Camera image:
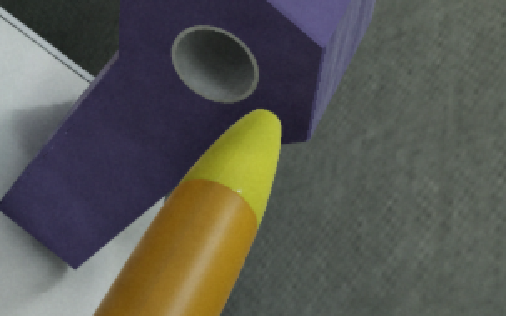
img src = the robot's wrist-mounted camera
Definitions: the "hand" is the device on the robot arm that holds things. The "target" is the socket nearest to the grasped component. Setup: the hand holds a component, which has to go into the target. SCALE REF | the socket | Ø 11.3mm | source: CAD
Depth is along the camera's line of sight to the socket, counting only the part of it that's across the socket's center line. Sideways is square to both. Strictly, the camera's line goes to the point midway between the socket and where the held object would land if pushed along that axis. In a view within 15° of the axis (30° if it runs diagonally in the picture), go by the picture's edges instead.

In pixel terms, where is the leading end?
[265, 120]

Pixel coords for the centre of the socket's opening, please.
[214, 64]

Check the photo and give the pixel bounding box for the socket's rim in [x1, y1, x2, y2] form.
[175, 29, 254, 99]

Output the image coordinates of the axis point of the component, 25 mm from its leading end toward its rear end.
[184, 269]

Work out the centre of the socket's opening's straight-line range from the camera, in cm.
16.9 cm

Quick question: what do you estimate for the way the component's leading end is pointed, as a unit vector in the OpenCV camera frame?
[0.37, -0.66, 0.65]

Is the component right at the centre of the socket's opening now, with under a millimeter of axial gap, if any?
No

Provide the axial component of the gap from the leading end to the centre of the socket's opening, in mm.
10.3 mm

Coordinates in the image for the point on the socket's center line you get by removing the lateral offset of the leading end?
[184, 110]

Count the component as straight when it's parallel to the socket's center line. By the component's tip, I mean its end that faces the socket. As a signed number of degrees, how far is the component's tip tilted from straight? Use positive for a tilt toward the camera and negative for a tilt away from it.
+5°

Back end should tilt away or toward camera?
toward

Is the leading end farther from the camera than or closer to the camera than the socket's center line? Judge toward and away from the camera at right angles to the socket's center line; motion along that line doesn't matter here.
Closer

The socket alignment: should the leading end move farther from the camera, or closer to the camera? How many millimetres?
Farther, 6.0 mm
